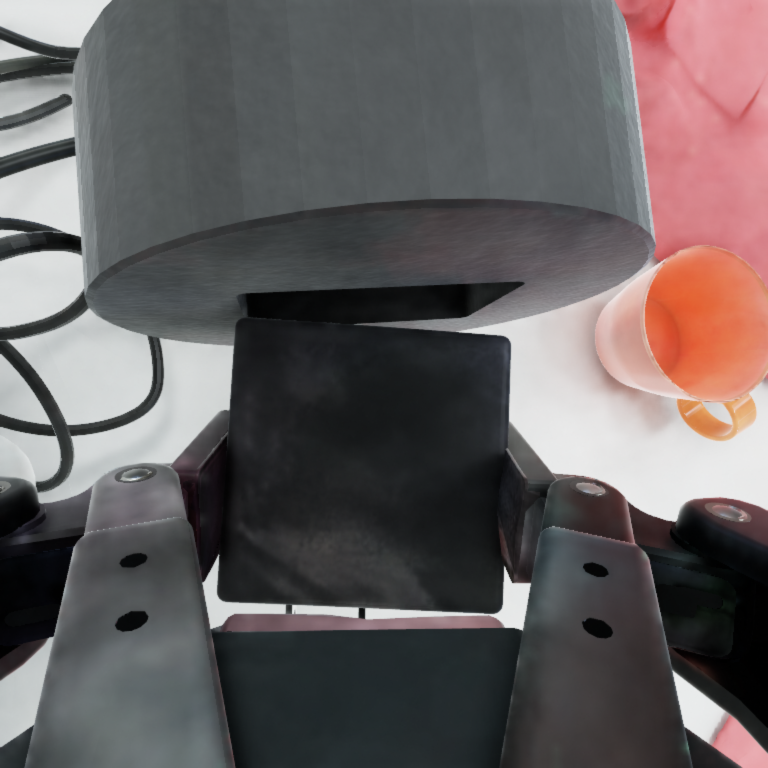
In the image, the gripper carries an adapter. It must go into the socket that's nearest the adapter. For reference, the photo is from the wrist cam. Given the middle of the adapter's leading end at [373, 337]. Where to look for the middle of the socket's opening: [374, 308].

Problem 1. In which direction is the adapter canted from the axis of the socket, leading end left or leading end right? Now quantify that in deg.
9.4° right
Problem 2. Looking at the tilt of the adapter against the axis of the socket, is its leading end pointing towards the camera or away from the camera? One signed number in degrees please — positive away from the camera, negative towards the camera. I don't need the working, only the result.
+1.0
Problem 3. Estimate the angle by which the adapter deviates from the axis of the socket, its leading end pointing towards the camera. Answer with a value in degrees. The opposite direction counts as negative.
-1.0
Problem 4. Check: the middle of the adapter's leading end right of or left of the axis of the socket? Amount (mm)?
1 mm left
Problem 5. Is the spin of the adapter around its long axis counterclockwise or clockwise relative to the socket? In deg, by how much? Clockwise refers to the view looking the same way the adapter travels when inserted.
8.4° counterclockwise
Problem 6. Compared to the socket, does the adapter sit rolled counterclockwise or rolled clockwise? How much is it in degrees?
8.4° counterclockwise
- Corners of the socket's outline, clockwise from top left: [235, 293], [531, 280], [465, 317], [248, 330]
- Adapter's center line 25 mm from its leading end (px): [366, 443]
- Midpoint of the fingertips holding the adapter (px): [367, 448]
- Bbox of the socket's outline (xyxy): [235, 280, 531, 330]
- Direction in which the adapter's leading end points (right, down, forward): [0.07, -1.00, 0.07]
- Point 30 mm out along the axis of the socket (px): [386, 436]
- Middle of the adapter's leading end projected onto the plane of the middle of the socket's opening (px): [371, 310]
